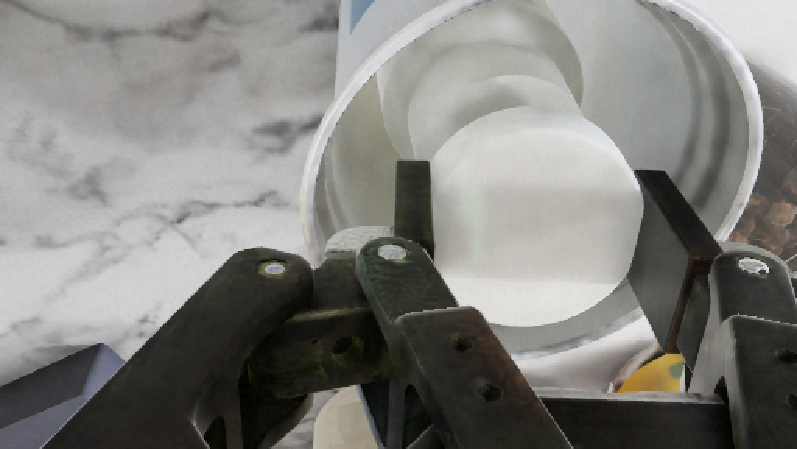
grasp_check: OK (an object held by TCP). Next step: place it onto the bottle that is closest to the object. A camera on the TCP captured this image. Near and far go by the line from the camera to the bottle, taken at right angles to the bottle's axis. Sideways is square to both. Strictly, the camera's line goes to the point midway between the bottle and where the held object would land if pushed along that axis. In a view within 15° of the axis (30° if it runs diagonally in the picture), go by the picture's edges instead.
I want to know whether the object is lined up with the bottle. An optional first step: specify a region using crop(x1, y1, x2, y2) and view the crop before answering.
crop(410, 10, 740, 340)
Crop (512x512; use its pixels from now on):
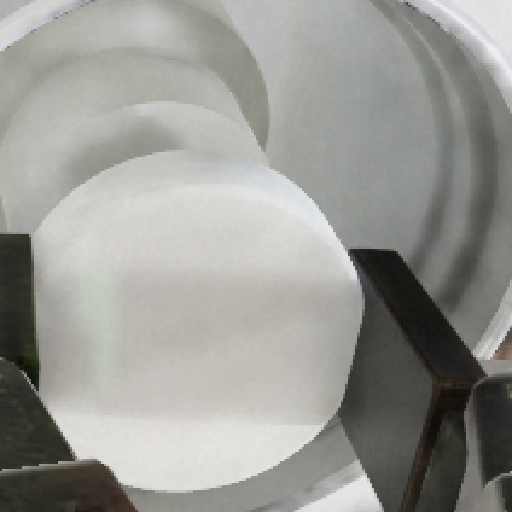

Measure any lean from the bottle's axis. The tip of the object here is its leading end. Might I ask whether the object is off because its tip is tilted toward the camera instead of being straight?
No

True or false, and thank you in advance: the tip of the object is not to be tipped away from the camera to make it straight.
True

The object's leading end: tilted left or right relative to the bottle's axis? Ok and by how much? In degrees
1° right

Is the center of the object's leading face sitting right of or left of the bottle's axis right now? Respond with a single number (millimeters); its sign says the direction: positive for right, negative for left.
0

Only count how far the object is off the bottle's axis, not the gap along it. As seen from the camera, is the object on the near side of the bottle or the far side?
far

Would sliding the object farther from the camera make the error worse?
Yes
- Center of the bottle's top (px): [143, 222]
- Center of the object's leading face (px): [176, 306]
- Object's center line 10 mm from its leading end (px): [188, 339]
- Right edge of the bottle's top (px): [273, 173]
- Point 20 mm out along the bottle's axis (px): [173, 302]

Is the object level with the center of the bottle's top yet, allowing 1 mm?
No
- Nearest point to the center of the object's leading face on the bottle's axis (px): [169, 292]
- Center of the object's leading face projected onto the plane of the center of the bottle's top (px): [150, 236]
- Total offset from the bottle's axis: 3 mm
